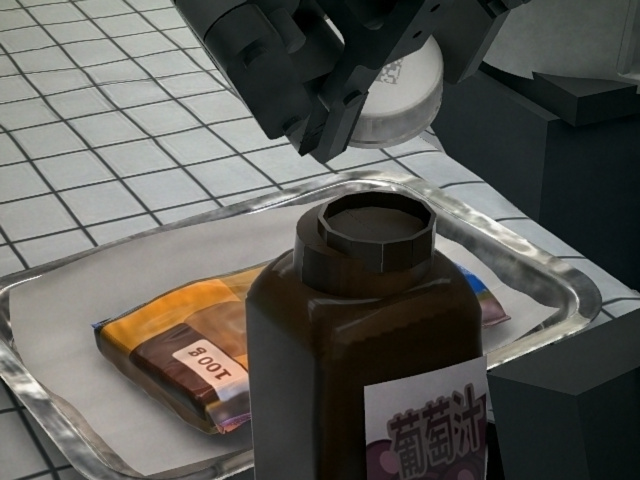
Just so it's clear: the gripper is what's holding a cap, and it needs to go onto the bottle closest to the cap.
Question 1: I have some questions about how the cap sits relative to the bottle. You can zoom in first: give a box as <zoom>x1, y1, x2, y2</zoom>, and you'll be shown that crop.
<zoom>200, 0, 490, 290</zoom>
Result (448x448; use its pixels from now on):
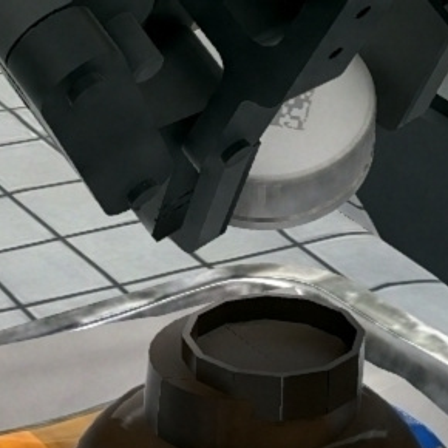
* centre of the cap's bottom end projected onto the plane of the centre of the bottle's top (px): [258, 320]
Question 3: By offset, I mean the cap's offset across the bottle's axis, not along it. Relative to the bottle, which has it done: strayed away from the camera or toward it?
away
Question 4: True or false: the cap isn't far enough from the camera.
False
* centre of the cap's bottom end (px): [262, 141]
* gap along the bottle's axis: 3.5 cm
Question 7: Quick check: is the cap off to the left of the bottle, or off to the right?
It's off to the left.
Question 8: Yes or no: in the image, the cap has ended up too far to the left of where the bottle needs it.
Yes
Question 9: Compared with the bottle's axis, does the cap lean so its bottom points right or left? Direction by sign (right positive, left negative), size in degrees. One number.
-1
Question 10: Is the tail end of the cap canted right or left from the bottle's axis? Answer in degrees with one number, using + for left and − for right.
-1
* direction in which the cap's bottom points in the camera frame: [0.00, 0.54, 0.84]
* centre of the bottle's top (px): [274, 332]
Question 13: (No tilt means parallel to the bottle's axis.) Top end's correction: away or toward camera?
away
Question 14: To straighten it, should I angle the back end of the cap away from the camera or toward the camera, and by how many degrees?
Away from the camera, 29 degrees
